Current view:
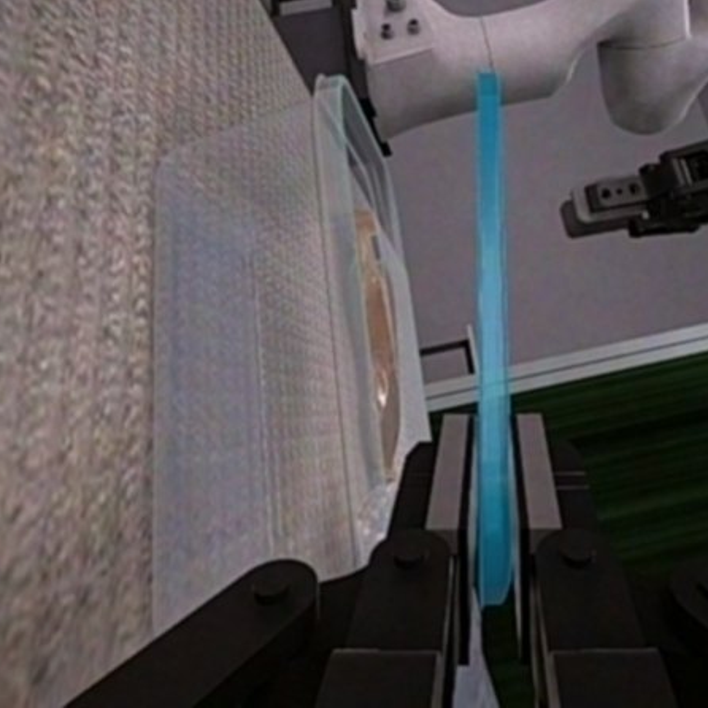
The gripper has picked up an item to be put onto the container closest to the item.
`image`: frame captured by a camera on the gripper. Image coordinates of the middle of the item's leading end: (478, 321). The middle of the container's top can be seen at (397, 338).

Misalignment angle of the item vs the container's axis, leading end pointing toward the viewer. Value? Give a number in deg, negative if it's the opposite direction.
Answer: 0

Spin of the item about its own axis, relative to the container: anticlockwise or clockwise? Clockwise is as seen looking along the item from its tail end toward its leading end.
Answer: clockwise

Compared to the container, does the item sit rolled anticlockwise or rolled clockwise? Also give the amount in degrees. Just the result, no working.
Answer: 17° clockwise

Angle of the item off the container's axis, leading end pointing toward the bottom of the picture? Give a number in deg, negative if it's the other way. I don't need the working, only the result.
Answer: -11

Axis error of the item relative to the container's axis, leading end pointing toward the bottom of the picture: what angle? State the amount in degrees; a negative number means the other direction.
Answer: -11

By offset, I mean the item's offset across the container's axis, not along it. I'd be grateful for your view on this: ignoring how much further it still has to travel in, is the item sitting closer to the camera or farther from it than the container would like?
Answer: farther

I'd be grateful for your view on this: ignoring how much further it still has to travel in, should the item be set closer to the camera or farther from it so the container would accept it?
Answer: closer
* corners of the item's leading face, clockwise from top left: (477, 37), (479, 215), (480, 615), (477, 588)

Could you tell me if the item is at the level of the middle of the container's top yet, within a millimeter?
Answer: no
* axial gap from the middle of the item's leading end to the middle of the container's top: 24.8 mm
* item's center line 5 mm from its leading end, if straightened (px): (494, 318)
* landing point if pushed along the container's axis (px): (402, 337)
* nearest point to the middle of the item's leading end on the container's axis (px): (478, 321)
